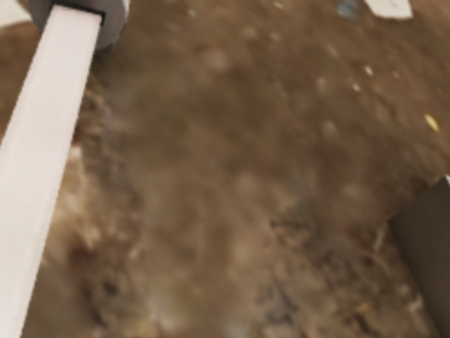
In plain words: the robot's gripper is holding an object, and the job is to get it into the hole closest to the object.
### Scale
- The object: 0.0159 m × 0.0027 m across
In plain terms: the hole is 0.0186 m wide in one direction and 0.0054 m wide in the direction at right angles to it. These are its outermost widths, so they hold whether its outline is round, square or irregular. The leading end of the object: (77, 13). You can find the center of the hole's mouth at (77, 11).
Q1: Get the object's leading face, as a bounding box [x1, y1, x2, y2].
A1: [53, 4, 101, 22]

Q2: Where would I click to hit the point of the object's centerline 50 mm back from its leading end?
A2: (59, 71)

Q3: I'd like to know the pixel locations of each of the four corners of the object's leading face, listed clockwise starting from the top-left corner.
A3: (54, 4), (101, 16), (100, 22), (53, 11)

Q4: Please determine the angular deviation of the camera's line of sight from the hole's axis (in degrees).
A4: 21°

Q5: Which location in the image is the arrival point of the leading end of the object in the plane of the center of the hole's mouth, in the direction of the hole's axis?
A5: (77, 11)

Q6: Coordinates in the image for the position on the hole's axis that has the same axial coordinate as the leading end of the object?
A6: (76, 13)

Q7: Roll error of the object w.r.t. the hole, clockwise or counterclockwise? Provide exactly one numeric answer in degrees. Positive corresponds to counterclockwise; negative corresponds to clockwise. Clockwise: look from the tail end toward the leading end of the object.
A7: 2

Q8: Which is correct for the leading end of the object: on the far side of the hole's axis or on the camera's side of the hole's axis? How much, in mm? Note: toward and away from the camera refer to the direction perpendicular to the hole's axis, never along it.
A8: 0.0 mm

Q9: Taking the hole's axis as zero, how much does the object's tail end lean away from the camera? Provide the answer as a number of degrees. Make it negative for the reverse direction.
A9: 1
